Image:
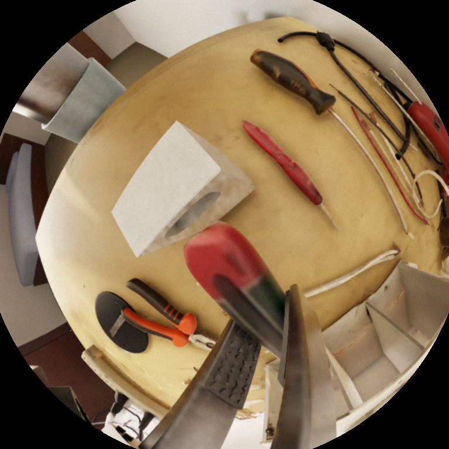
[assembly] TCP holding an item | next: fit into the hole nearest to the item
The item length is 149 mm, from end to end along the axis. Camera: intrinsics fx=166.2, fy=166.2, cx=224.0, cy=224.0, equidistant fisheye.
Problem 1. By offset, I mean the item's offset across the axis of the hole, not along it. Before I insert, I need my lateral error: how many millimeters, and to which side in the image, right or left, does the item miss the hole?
1.7 mm, left
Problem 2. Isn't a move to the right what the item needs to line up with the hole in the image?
Yes
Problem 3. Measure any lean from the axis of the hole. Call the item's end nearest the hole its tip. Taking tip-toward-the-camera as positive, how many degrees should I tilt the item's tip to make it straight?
-4.8 degrees
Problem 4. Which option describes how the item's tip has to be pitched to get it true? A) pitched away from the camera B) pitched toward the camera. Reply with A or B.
A
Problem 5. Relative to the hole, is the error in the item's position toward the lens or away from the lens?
Toward the lens
